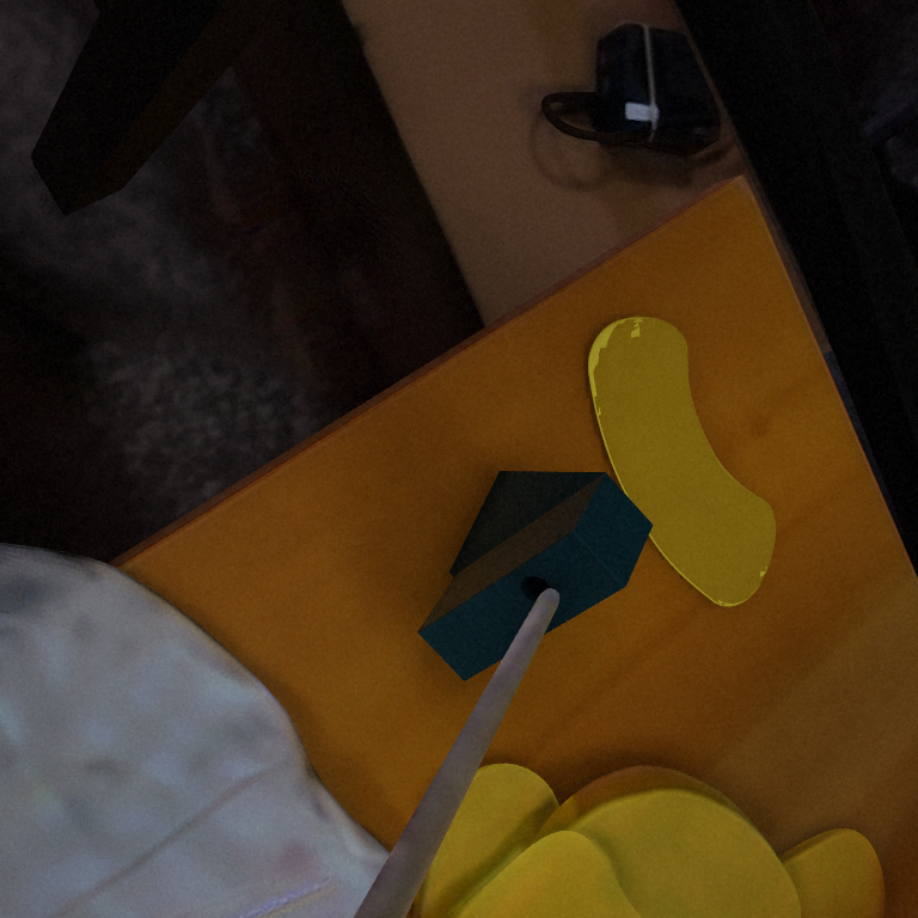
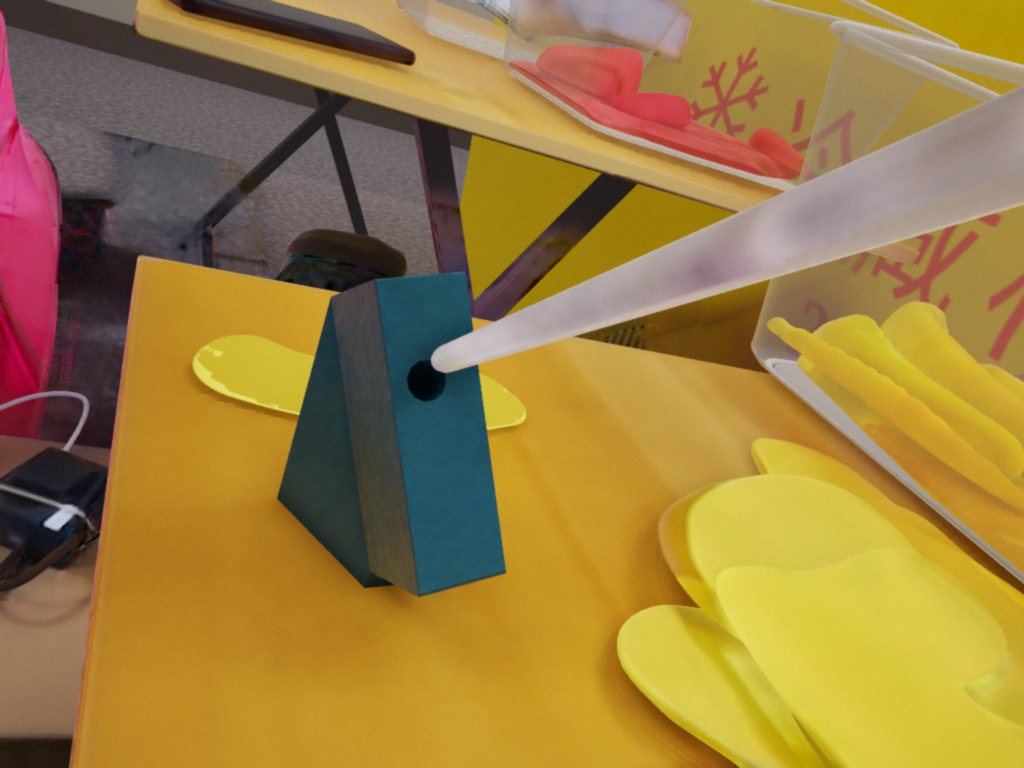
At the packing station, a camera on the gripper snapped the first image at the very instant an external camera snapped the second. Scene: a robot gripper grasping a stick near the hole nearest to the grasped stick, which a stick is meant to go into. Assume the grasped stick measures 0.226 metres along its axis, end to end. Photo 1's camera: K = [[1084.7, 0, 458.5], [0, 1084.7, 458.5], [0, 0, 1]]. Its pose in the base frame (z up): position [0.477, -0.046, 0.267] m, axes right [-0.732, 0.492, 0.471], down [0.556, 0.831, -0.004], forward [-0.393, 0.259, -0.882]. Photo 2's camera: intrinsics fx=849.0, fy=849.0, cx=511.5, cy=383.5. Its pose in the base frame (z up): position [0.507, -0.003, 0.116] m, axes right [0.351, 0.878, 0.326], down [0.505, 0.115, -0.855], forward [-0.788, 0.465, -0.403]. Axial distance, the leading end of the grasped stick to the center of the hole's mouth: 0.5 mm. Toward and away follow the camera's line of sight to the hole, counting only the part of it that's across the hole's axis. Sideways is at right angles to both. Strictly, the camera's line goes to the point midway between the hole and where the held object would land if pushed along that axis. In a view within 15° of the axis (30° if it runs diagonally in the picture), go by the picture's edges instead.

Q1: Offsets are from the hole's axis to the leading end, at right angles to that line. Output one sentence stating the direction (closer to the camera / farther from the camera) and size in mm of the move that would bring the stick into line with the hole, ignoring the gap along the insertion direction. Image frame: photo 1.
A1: Move it 1.8 mm farther from the camera.
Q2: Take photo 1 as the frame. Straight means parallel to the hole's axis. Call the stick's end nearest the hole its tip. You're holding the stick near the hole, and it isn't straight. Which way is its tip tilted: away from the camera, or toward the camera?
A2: away
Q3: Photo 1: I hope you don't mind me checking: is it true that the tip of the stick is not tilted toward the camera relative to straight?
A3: Yes
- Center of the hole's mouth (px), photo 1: [536, 589]
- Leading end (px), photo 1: [552, 593]
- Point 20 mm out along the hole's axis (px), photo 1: [507, 641]
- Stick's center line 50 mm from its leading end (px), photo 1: [483, 723]
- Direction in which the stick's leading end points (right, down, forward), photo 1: [0.34, -0.40, 0.85]
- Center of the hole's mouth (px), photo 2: [426, 380]
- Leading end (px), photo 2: [439, 361]
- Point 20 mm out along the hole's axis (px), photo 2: [474, 377]
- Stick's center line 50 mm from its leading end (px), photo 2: [574, 311]
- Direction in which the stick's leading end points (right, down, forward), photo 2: [-0.42, 0.10, 0.90]
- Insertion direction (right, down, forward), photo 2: [-0.47, 0.02, 0.88]
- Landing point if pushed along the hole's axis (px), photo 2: [438, 361]
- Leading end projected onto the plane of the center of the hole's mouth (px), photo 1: [553, 592]
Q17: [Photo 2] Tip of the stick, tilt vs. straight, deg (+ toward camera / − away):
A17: -2.4°
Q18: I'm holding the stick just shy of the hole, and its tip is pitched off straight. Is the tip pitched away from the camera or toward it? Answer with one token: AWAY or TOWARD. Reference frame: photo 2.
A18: AWAY
